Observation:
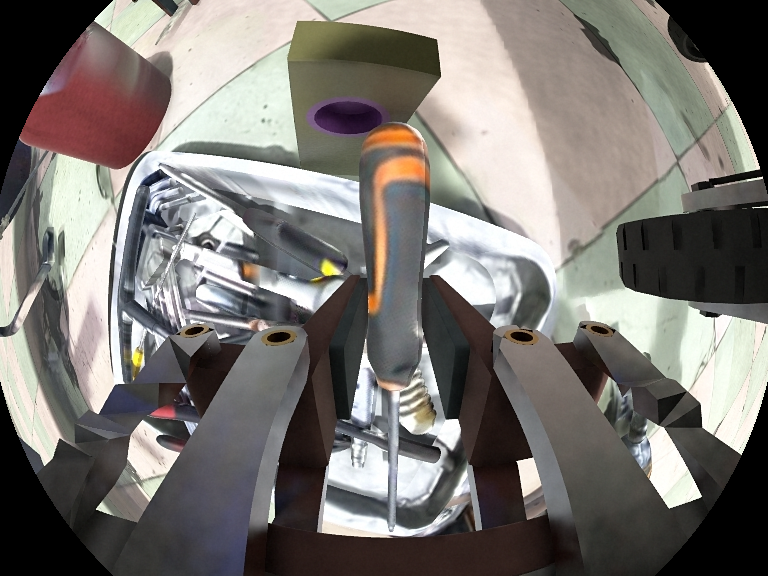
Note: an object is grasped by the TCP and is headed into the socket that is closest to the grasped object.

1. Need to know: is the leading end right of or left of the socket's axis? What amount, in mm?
Right, 19.0 mm

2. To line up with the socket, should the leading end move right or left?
Left

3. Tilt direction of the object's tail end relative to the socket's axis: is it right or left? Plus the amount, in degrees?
Right, 1 deg

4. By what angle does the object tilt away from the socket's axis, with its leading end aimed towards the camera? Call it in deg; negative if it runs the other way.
4

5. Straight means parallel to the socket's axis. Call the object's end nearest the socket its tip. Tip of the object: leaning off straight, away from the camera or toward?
Toward

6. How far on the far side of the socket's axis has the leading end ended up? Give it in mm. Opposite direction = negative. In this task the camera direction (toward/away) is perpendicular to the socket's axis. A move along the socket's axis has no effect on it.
-2.1

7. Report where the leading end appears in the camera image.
(394, 126)

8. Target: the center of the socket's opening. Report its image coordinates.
(348, 119)

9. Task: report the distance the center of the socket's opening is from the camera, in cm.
12.2 cm

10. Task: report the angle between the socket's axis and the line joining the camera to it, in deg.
60 deg

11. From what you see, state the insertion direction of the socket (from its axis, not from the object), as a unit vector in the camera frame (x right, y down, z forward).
[0.01, -1.00, -0.09]

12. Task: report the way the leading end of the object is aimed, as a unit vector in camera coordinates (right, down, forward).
[0.00, -0.99, -0.15]

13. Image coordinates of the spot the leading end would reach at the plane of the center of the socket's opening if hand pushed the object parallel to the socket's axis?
(394, 117)
